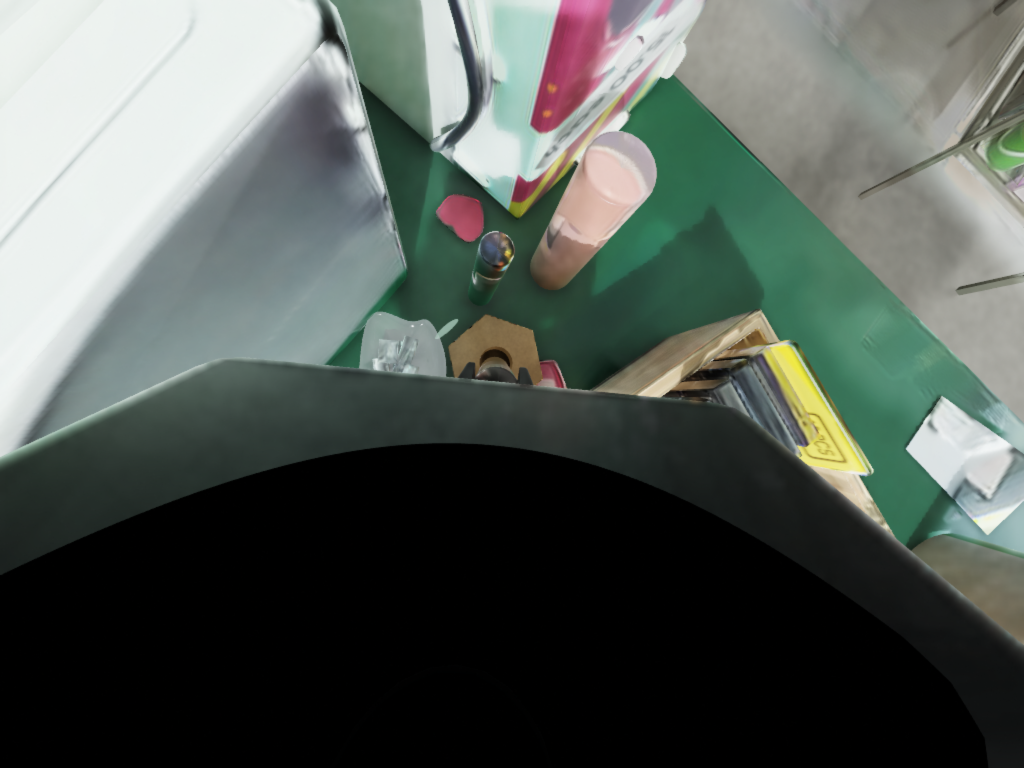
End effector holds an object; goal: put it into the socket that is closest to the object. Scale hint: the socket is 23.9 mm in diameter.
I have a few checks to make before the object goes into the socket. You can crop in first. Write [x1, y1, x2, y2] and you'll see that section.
[450, 320, 560, 430]
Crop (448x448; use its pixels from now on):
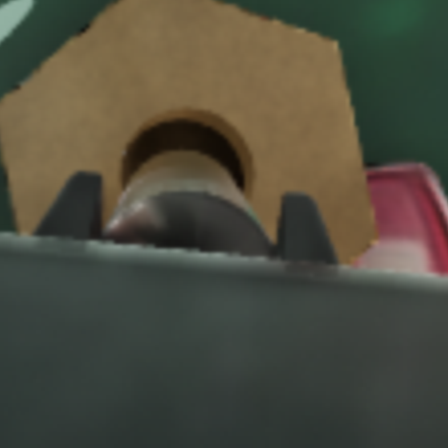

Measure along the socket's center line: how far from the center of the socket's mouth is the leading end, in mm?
Can't tell exactly from nearly end-on: probably 0 to 21 mm. A side view would settle it.

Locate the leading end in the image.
(181, 208)

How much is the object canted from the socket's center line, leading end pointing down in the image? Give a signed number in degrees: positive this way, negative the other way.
-8

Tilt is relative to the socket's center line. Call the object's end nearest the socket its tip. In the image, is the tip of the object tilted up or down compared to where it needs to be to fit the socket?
up

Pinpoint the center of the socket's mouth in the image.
(187, 175)

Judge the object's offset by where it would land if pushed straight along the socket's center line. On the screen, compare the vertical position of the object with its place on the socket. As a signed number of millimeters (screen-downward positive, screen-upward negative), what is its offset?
+6.9 mm

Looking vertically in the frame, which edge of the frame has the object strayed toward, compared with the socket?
The bottom edge

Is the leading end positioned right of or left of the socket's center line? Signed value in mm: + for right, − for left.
-2.0

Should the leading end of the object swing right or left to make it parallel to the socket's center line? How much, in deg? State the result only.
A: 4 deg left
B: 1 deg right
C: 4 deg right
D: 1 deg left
A

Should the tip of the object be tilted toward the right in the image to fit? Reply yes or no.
no

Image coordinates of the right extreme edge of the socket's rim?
(255, 175)

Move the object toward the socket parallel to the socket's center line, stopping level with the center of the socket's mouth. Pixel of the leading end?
(176, 213)

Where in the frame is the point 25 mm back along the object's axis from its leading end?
(182, 222)

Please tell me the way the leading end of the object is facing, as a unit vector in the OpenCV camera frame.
[-0.05, -0.12, 0.99]

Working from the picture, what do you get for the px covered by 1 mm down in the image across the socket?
5.6

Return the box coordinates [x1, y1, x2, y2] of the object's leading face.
[123, 150, 240, 266]
